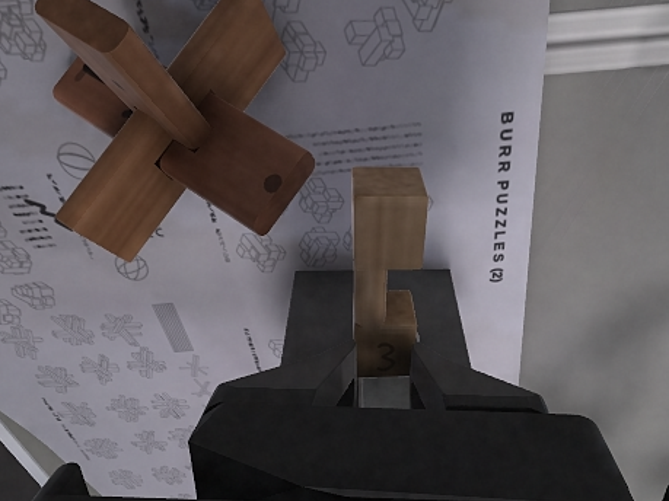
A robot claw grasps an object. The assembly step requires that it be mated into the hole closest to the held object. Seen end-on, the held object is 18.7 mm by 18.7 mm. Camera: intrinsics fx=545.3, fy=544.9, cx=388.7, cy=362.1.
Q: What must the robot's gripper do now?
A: Roll the object 2° clockwise, as seen from its back end. Move the object 3.9 mm to the right and 4.5 mm toward the viewer. Then guide it straight in.

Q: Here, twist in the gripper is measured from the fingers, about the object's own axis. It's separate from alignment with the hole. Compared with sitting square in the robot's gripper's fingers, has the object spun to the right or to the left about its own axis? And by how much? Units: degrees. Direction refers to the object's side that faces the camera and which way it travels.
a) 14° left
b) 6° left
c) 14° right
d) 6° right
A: d

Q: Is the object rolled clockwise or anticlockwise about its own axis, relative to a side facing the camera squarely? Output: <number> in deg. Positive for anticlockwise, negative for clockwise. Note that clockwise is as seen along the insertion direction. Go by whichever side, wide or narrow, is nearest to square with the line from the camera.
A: 6
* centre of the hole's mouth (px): (393, 399)
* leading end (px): (382, 358)
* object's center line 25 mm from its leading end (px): (384, 297)
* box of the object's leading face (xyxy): [353, 340, 413, 379]
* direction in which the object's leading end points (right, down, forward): [-0.04, 0.74, 0.67]
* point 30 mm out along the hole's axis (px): (394, 332)

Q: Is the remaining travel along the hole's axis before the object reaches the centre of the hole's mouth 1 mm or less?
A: no
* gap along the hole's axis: 14.7 mm
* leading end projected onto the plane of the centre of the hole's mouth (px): (382, 389)
